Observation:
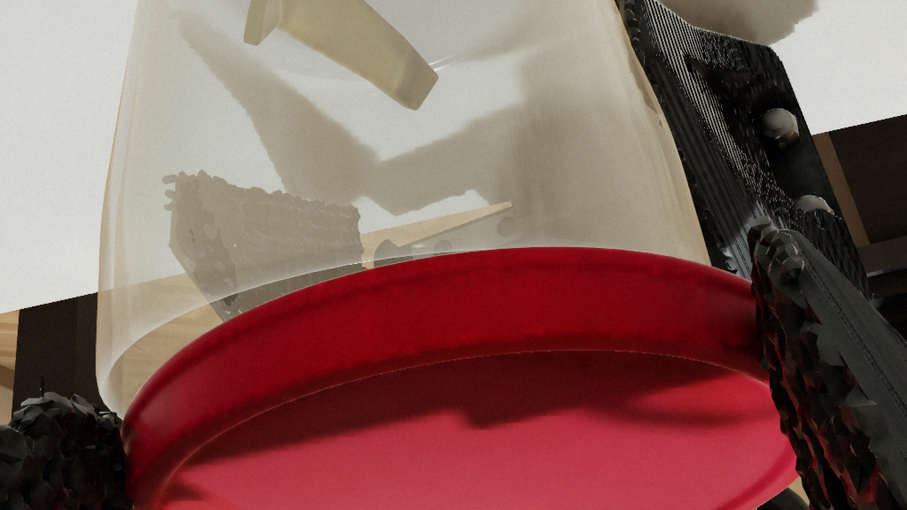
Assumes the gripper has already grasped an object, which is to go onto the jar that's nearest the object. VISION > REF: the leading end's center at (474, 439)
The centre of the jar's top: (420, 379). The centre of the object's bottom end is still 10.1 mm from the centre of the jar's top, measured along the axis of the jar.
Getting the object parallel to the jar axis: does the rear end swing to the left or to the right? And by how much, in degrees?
right, 1 degree
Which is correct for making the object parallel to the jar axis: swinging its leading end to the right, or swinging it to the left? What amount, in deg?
left, 1 degree
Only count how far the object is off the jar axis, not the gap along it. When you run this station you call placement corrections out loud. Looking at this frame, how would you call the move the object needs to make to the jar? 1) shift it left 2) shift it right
1
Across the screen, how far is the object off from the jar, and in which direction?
6.8 mm to the right
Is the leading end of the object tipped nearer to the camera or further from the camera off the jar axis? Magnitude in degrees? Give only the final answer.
further, 10 degrees
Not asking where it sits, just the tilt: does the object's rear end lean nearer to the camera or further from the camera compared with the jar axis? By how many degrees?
nearer, 10 degrees
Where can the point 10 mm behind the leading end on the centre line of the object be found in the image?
(483, 505)
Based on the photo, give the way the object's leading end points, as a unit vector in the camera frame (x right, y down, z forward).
[-0.12, -0.81, 0.57]
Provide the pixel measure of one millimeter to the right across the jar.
6.6
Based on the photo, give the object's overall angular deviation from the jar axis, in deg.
10 degrees
